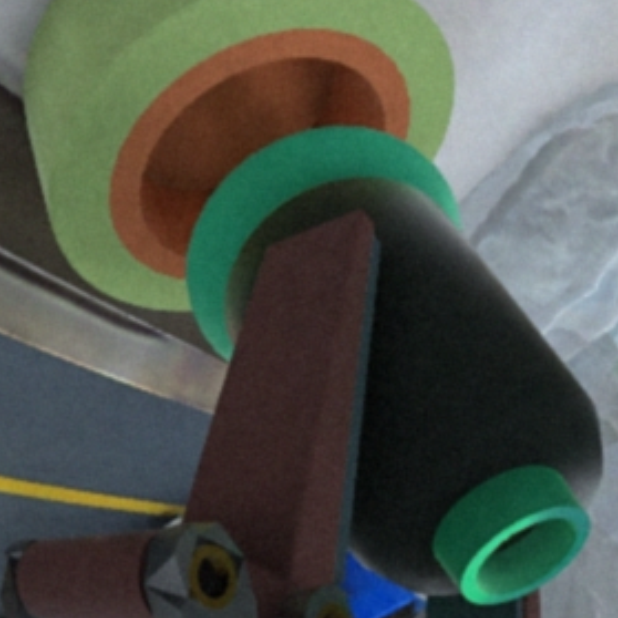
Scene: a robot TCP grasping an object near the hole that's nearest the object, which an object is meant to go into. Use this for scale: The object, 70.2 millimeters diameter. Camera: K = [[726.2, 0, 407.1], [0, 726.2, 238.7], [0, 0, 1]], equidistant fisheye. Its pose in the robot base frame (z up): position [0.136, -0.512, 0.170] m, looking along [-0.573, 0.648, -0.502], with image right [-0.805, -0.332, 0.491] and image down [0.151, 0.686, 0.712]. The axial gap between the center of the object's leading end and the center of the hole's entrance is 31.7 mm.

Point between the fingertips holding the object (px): (412, 325)
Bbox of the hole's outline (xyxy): [140, 57, 384, 262]
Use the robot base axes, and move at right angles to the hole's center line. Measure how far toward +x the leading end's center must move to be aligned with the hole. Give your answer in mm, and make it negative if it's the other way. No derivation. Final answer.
3
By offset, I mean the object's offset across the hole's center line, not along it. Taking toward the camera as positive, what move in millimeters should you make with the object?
4 mm
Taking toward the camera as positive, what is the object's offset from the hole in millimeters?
-4 mm
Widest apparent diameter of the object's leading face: 283 px
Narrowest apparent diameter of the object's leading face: 237 px
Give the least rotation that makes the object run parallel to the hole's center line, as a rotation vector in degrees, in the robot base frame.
[-20, -13, 0]
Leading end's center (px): (327, 263)
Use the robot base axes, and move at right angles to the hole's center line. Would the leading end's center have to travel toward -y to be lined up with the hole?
Yes
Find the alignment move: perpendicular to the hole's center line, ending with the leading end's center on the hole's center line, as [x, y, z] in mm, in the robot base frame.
[3.3, -2.8, 0.0]
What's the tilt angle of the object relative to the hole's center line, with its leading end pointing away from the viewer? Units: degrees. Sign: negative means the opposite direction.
24
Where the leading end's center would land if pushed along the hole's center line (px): (276, 176)
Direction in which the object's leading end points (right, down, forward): [-0.38, -0.46, 0.80]
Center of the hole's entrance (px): (267, 170)
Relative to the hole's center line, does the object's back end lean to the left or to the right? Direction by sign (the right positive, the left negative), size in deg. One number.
0
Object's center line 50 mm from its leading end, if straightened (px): (431, 434)
